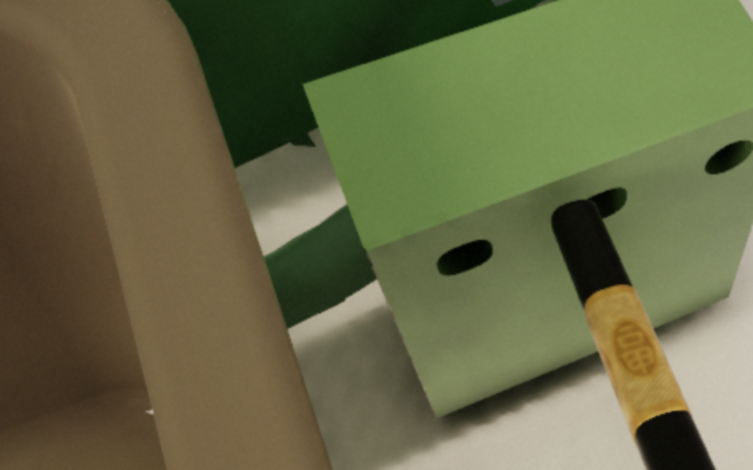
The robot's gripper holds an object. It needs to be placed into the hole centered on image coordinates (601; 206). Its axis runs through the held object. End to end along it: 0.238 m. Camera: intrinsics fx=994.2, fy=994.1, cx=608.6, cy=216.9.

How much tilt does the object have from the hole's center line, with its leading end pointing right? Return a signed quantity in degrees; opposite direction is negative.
+2
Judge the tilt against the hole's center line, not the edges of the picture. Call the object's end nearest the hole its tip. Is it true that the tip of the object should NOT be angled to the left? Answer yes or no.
no
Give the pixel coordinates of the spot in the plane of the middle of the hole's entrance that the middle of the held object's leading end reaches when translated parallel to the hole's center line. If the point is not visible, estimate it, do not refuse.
(561, 191)
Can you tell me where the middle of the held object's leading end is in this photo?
(573, 215)
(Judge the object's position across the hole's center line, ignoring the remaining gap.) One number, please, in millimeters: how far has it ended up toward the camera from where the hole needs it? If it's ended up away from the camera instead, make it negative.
+9.8 mm
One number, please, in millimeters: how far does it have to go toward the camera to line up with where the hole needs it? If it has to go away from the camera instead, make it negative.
-9.8 mm
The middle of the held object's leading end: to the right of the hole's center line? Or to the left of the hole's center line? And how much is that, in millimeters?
4.2 mm left
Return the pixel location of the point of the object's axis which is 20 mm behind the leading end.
(617, 320)
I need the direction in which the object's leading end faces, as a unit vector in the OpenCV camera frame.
[-0.30, -0.65, 0.70]
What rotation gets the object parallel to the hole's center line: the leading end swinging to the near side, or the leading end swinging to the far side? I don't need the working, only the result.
near side
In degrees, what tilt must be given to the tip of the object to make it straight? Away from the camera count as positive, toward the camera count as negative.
-19°
